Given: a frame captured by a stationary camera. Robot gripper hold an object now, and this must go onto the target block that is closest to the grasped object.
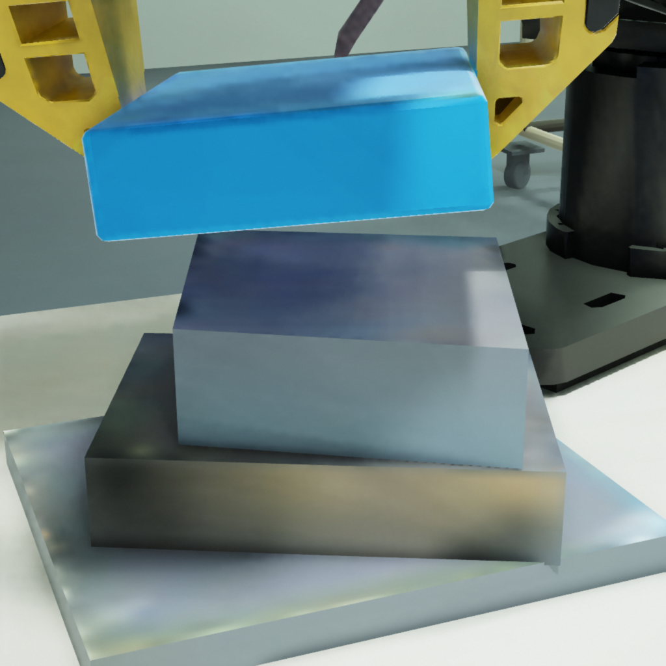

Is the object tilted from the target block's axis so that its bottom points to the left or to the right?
Right

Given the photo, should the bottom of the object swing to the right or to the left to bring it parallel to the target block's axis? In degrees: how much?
Left, 5.3 degrees

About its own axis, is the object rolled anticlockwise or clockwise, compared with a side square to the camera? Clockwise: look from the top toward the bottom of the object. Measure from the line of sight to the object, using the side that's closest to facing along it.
Clockwise

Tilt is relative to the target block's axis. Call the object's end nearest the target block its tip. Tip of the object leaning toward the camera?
Yes
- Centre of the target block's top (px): [343, 280]
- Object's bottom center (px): [309, 176]
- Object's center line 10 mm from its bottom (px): [304, 126]
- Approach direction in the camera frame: [0.01, 0.93, 0.36]
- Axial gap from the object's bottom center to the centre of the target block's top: 22 mm
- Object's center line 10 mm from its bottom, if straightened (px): [308, 126]
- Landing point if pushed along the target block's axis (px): [310, 281]
